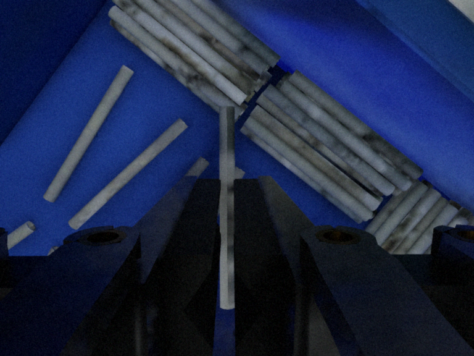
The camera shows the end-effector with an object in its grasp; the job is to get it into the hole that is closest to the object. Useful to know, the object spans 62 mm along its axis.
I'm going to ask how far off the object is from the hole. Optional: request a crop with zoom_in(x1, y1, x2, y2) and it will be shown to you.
zoom_in(130, 196, 290, 356)
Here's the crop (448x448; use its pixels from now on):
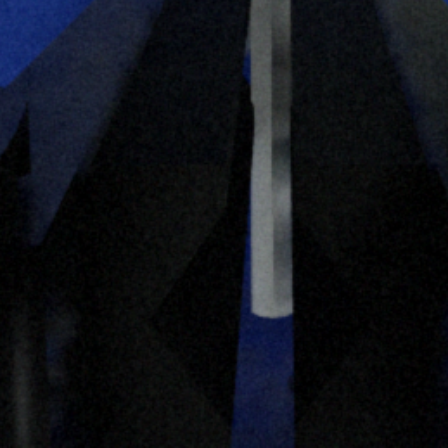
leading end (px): (273, 309)
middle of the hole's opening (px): (320, 381)
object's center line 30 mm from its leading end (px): (271, 41)
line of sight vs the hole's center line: 63°
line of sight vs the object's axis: 70°
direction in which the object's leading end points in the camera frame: [0.01, 1.00, 0.03]
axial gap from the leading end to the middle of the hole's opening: 6.4 mm
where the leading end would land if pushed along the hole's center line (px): (275, 364)
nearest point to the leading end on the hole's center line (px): (318, 324)
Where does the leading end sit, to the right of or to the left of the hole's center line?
left
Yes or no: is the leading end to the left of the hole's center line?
yes
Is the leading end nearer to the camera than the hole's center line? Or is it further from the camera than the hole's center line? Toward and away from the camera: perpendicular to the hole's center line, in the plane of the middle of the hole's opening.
further
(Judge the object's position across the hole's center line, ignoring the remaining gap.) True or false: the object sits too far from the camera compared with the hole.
True
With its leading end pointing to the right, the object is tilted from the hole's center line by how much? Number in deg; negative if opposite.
-1
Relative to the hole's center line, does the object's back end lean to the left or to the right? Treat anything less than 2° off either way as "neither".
neither
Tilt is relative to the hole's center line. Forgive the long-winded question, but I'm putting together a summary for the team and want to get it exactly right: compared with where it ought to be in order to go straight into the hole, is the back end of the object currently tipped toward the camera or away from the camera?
Away
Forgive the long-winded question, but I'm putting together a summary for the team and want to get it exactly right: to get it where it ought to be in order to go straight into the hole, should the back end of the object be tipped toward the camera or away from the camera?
Toward
